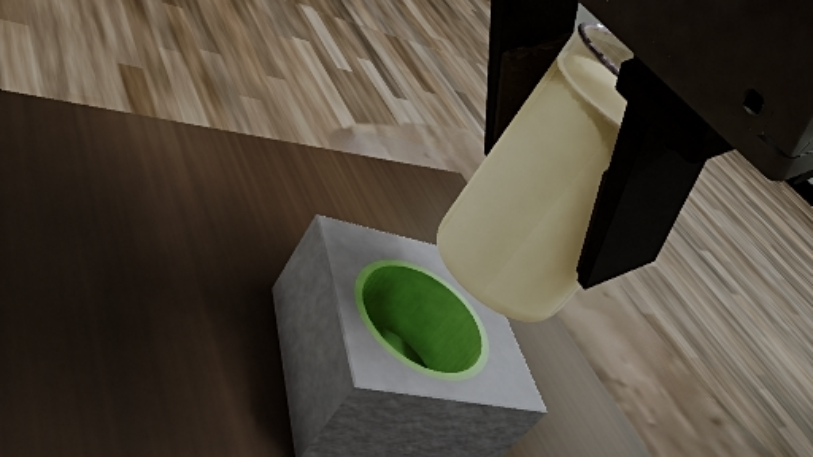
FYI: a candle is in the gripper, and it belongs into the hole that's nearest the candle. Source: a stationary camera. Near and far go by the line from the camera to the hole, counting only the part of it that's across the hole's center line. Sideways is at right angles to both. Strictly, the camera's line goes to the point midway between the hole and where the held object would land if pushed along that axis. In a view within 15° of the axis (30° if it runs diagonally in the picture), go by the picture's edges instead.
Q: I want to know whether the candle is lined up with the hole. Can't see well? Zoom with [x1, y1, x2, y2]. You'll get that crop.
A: [320, 17, 760, 457]
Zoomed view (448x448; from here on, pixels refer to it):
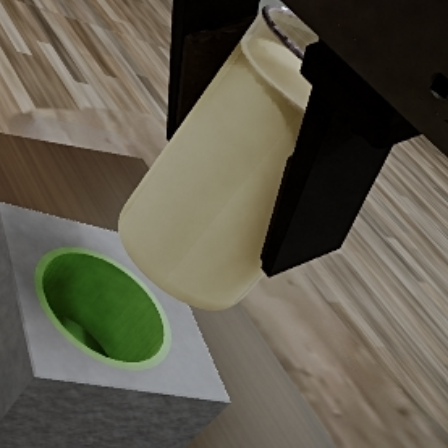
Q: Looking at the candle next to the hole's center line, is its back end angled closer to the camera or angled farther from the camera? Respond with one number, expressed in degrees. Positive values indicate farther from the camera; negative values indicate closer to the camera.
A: -1
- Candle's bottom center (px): x=178, y=256
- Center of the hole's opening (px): x=104, y=304
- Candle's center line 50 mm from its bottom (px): x=266, y=146
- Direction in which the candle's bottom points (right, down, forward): [-0.48, 0.71, 0.52]
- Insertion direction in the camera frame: [-0.49, 0.70, 0.51]
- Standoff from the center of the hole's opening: 34.3 mm
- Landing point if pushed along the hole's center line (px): x=126, y=319
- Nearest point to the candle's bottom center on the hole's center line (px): x=155, y=240
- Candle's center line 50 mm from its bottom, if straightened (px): x=268, y=146
